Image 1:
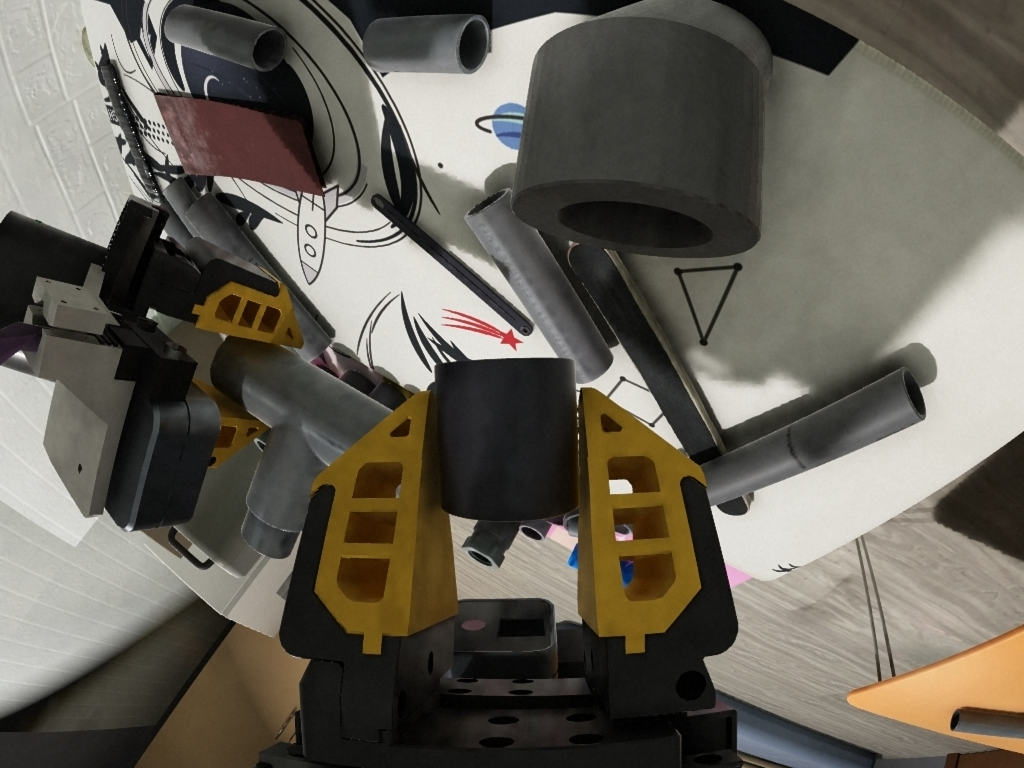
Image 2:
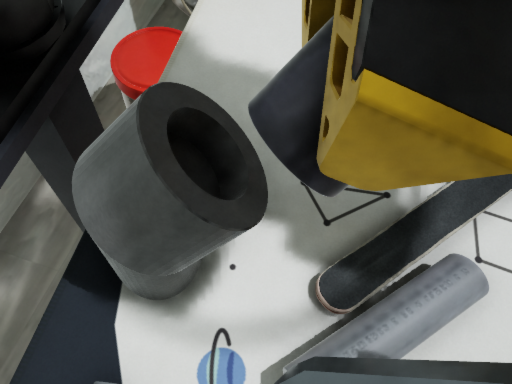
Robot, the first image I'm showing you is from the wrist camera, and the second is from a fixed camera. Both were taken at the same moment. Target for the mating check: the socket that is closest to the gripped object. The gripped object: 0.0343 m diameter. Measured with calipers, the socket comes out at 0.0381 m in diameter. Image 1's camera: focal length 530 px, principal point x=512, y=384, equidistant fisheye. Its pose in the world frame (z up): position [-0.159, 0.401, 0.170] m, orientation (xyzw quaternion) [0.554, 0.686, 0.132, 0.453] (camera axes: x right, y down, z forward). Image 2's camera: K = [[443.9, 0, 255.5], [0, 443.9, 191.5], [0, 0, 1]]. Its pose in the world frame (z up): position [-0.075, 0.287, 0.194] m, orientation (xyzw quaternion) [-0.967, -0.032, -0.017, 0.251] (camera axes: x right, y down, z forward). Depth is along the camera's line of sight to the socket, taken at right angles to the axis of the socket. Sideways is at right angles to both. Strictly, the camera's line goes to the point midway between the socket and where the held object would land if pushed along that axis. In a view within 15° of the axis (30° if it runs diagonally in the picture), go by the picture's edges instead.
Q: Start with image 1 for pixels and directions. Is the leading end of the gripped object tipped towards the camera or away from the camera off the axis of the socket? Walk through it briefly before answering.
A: If it were straight, the gripped object would be seen about 91° from end-on
It's seen about 87° from end-on
Its tail end leans 91 - 87 = 4° towards the camera, so its leading end points away from the camera
Final answer: Away

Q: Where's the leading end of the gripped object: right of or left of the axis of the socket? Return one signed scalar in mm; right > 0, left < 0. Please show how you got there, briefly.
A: Leading end at x=504, y=362, socket at x=634, y=227
Gap along the axis ≈ 37.0 mm
Pushed straight in, it lands at x=526, y=215
Its miss has a component of 109.2 px left
Scale that way ≈ 4.11 px/mm
Offset = 109.2 / 4.11 = 26.6 mm
Final answer: -26.6

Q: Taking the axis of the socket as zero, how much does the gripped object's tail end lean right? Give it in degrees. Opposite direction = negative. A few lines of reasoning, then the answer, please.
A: Leading end at x=504, y=362
30 mm back along its center line: x=509, y=484
If it were straight, that would be at x=487, y=481
The difference has a component of 22.6 px right
At about 4.03 px/mm, that's 22.6 / 4.03 = 5.6 mm
Its tail end leans asin(5.6 / 30) = 11° that way, so its leading end points left
Final answer: 11

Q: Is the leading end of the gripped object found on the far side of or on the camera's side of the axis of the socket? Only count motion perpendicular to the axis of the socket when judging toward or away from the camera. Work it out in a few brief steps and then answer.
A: Image 1: leading end at x=504, y=362, socket at x=634, y=227
Image 2: leading end at x=293, y=148, socket at x=210, y=152
Let g be the gap along the axis, d the offset away from image 1's camera, and s the offset to the right in image 1
s ≈ -26.6 mm
In image 1 it looks 35.8 mm out along the axis: 0.96 g + 0.26 d + 0.03 s = 35.8
In image 2 it looks 12.7 mm across the axis (down is positive): 0.93 d - 0.37 s = 12.7
Solving: g = 37.3 mm, d = 3.1 mm
Final answer: Far side
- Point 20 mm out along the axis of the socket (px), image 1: x=624, y=308
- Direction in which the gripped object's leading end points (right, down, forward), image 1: [-0.04, -1.00, 0.01]
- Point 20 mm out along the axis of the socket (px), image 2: x=250, y=121
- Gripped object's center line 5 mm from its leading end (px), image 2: x=307, y=135
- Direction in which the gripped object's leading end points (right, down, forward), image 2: [-0.69, 0.62, 0.39]
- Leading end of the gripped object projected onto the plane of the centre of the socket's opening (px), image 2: x=203, y=209

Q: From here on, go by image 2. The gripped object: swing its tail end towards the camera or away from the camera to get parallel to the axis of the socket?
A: Towards

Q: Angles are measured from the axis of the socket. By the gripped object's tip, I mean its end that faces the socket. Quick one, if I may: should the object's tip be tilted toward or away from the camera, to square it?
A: Away

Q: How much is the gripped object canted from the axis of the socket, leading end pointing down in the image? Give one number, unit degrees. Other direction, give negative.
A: 7

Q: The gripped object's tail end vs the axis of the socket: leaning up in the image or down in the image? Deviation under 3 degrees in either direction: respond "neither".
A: Up
